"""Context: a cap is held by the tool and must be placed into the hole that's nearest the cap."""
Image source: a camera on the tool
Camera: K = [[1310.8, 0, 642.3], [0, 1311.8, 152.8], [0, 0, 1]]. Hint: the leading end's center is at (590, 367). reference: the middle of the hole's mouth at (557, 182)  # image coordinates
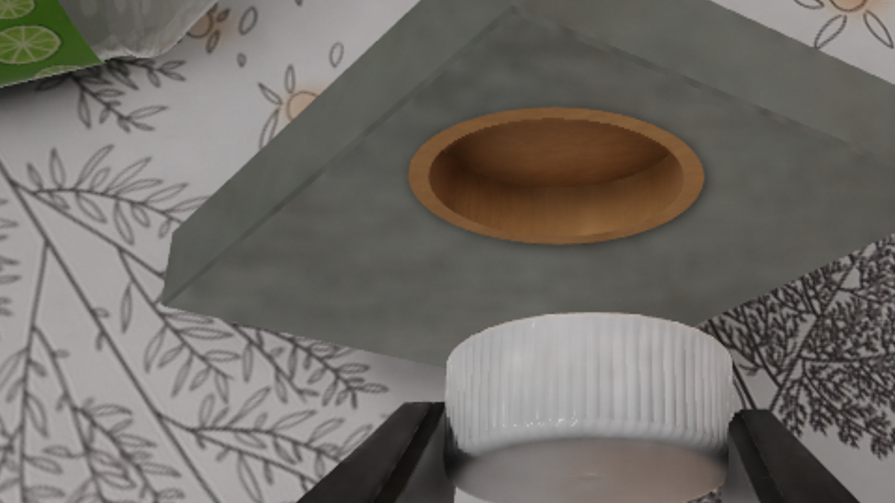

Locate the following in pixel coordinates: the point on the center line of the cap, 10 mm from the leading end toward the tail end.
(590, 452)
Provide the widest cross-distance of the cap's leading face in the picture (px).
284 px
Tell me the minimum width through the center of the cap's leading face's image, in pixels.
103 px
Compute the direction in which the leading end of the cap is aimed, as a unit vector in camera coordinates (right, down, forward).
[-0.02, -0.87, 0.50]
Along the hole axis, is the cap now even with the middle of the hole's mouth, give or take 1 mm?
no
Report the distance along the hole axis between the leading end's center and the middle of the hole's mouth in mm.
28.4 mm
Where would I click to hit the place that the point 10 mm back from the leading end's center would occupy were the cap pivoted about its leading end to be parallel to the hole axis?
(590, 452)
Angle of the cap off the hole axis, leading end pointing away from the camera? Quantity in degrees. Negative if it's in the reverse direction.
1
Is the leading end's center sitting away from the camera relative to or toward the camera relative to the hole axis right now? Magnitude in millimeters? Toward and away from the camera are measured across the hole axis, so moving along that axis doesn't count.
toward, 8.4 mm
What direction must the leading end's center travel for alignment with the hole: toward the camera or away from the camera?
away
